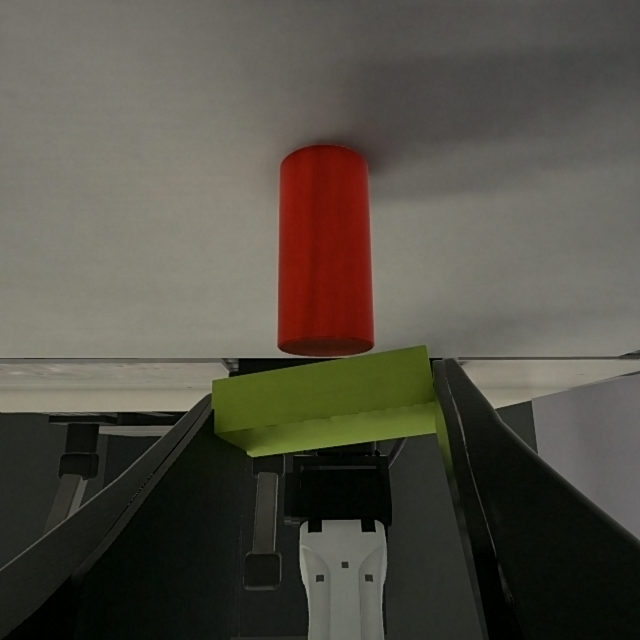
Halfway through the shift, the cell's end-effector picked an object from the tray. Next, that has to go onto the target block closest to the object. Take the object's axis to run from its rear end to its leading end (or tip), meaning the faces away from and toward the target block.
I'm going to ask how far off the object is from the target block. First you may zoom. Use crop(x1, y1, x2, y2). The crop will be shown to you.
crop(110, 220, 430, 540)
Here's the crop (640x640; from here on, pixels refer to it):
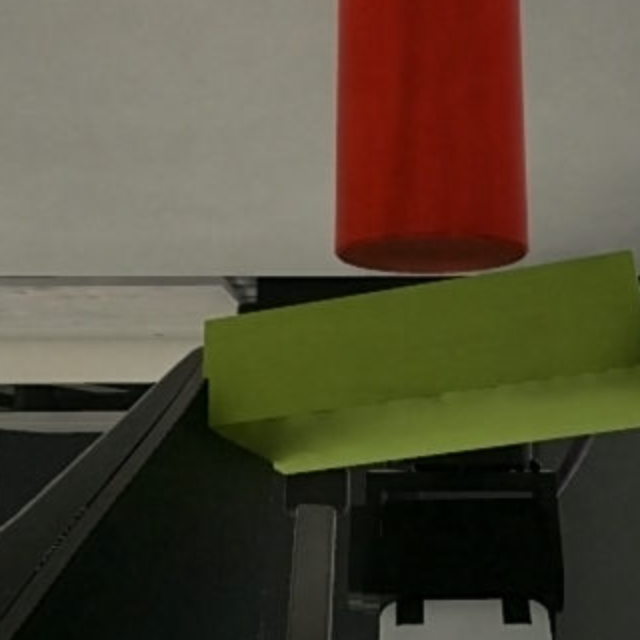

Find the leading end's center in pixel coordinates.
[435, 322]

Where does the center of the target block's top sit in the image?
[431, 257]

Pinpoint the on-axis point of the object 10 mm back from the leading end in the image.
[442, 401]

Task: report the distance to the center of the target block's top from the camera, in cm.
12.7 cm

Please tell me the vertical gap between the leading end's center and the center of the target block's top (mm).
8.3

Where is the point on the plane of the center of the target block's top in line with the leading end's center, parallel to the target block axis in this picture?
[434, 256]

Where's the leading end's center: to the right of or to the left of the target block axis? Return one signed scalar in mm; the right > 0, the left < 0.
0.4

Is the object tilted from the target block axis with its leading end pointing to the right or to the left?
Left

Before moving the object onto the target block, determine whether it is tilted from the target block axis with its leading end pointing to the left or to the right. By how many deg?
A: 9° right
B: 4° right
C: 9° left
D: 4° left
D

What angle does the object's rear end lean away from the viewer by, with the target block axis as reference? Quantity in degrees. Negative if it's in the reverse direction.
-13

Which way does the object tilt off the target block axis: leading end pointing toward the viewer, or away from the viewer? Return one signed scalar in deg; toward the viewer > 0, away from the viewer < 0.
-13

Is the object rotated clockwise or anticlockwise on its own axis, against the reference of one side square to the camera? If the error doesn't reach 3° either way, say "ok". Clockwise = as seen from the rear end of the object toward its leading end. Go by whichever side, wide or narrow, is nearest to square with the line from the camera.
Anticlockwise
